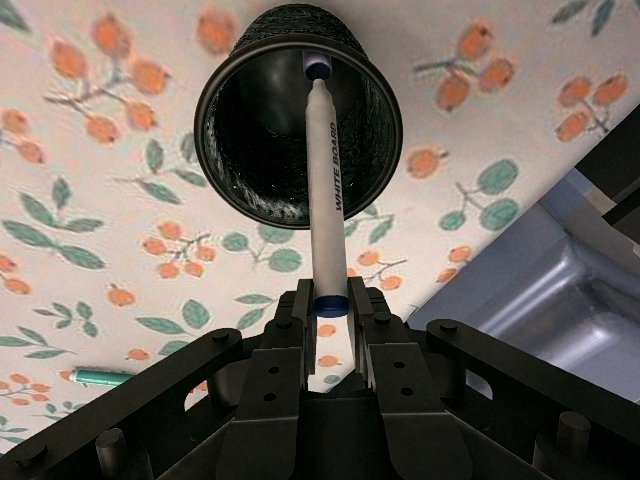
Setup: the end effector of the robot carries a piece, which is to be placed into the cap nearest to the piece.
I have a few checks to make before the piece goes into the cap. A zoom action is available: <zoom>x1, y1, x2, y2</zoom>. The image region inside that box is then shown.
<zoom>270, 40, 370, 140</zoom>
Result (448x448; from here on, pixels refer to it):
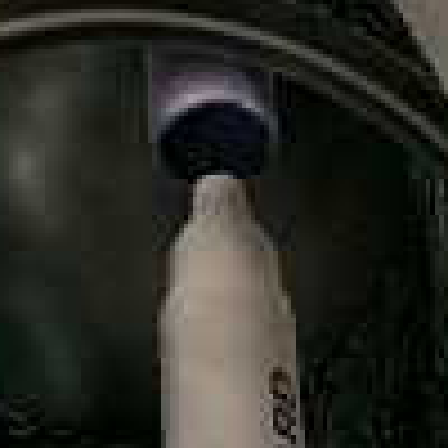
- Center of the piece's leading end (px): [216, 160]
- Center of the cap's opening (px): [214, 148]
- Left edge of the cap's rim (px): [159, 152]
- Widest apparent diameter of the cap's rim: 109 px
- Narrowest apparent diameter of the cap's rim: 79 px
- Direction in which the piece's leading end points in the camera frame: [-0.04, -0.90, 0.44]
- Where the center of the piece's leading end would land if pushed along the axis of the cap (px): [215, 137]
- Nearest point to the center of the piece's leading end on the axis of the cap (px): [216, 171]

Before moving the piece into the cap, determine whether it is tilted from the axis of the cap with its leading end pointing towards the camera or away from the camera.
Away

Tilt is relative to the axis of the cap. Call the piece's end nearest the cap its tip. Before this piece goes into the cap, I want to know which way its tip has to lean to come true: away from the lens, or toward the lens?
Toward the lens
